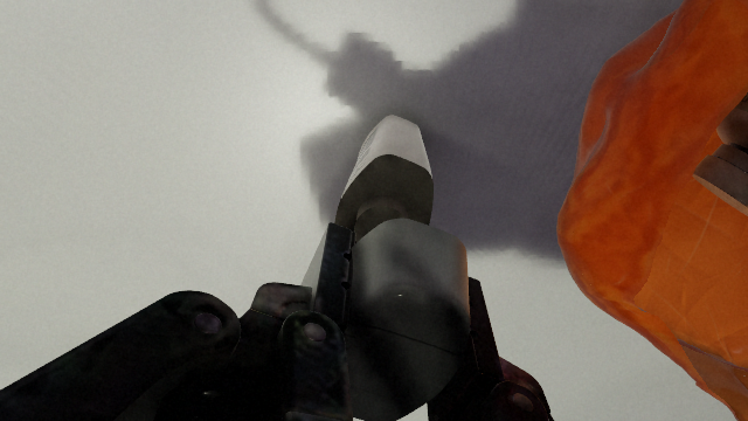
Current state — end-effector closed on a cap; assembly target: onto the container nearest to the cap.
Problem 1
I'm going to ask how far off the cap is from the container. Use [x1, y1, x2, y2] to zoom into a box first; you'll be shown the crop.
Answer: [240, 111, 550, 421]
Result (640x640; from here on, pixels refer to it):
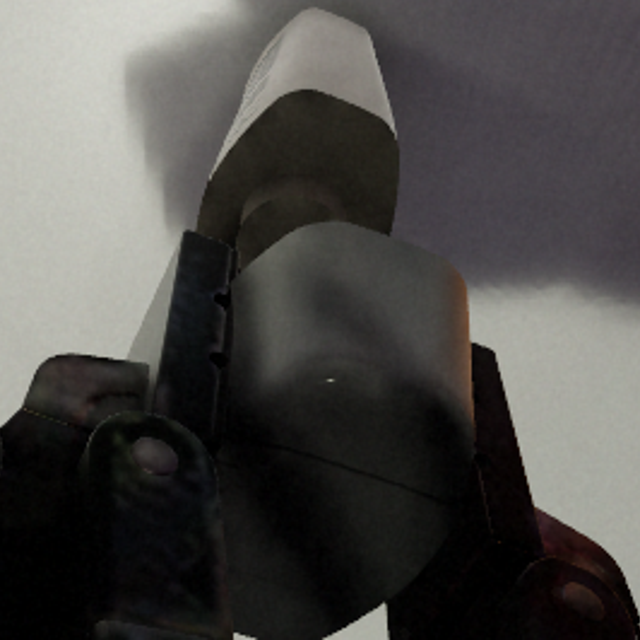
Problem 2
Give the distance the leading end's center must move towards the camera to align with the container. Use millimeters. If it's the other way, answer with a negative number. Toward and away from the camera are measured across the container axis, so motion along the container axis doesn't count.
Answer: -0.4
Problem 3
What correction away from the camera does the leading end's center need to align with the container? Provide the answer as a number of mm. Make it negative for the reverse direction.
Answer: 0.4
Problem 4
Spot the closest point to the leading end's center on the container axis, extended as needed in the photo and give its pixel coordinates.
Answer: x=283, y=372
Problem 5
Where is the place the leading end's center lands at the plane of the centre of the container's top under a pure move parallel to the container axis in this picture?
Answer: x=318, y=249
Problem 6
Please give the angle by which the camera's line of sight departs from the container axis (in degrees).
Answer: 20.6
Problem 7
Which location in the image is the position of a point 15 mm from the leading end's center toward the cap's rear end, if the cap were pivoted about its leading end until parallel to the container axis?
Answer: x=316, y=433
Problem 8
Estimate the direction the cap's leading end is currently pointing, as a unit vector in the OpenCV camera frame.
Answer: [0.07, -0.60, 0.80]
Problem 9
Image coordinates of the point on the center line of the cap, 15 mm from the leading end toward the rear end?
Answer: x=311, y=467
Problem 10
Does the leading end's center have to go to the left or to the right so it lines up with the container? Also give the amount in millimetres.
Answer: 4.1 mm left
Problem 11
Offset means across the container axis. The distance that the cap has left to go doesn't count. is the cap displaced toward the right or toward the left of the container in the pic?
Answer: toward the right
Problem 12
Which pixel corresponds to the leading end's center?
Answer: x=317, y=371
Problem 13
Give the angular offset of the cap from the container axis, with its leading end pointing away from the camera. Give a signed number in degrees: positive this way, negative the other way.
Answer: -18.5
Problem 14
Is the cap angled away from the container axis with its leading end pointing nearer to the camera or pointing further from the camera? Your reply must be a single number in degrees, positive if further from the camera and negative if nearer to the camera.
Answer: -18.5
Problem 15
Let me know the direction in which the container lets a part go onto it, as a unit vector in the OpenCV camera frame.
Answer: [0.04, -0.31, 0.95]
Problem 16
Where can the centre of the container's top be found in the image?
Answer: x=292, y=250
